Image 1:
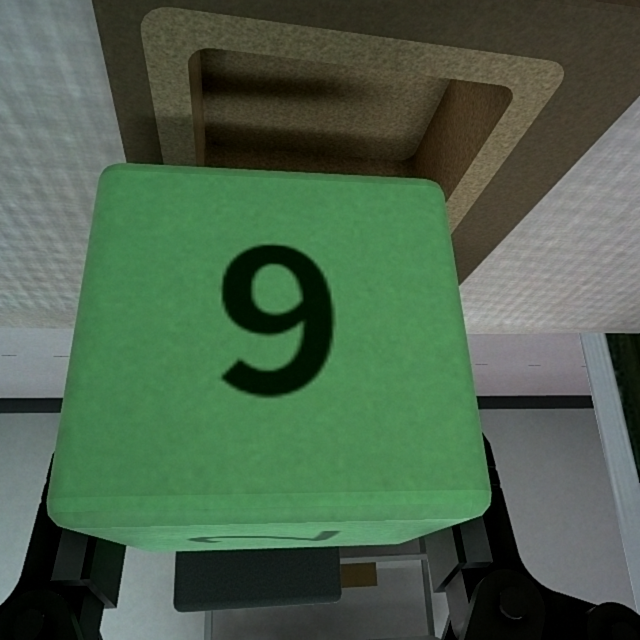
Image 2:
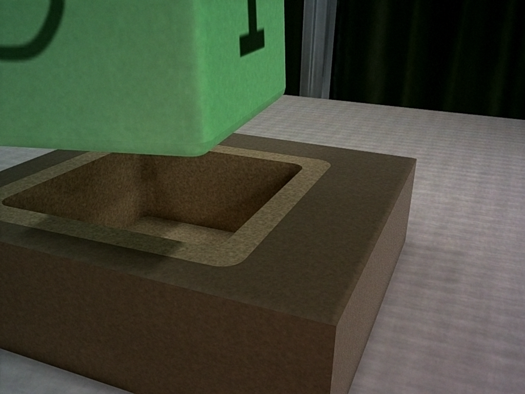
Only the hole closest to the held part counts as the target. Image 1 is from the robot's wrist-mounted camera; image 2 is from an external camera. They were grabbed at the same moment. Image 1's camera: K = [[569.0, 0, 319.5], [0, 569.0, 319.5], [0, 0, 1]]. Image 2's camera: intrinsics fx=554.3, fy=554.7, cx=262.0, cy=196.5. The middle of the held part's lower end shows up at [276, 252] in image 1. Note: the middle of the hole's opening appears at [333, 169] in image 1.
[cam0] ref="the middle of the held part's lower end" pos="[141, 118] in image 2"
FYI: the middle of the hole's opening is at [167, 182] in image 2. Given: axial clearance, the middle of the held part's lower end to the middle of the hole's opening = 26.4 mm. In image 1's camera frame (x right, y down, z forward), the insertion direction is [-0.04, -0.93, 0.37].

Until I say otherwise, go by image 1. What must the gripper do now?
Swing the held part's rear end 3.6° away from the viewer, pivoting on its leading end. Roll it 4.3° clockwise, as seen from its rear end. Move the held part 16.7 mm to the right. Then slide it straight in.

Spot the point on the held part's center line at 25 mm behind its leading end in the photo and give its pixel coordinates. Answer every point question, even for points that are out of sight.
[276, 339]

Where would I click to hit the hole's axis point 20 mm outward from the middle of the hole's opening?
[337, 230]

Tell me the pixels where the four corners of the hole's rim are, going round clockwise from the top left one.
[188, 46], [528, 83], [420, 242], [196, 230]

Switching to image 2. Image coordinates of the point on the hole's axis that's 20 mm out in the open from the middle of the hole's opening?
[164, 125]

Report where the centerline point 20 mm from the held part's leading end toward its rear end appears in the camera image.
[133, 50]

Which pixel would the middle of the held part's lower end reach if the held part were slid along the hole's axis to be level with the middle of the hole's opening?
[145, 199]

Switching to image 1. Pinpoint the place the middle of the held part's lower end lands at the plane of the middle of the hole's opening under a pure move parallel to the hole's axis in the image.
[274, 169]
